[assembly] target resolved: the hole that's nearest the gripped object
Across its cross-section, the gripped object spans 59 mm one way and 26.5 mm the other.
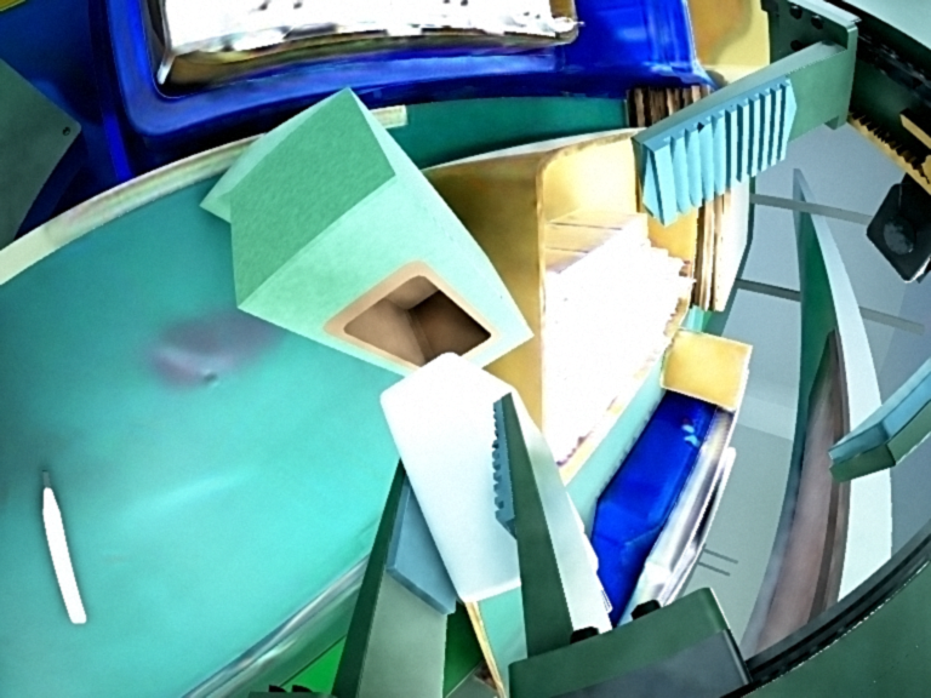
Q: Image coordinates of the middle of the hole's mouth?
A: (427, 333)

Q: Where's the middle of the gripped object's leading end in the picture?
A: (455, 388)

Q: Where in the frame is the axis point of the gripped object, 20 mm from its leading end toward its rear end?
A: (479, 441)

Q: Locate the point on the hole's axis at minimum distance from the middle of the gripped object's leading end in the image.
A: (452, 386)

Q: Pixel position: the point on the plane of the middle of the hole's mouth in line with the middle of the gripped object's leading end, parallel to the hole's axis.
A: (431, 336)

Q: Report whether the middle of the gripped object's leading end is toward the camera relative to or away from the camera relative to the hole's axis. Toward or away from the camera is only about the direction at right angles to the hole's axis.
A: away

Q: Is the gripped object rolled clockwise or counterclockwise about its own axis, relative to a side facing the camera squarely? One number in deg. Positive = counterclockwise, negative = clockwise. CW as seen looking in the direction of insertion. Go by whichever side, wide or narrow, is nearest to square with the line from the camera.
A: +18.6

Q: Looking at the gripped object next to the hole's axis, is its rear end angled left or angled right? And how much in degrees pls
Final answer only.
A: 0.4 degrees left

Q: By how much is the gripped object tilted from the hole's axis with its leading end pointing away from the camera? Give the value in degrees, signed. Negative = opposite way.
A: +0.7

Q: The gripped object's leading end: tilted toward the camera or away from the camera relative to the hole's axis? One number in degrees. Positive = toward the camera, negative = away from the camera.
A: -0.7

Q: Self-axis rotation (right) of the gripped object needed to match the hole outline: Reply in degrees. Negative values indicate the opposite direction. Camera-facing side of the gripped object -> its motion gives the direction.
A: +0.8
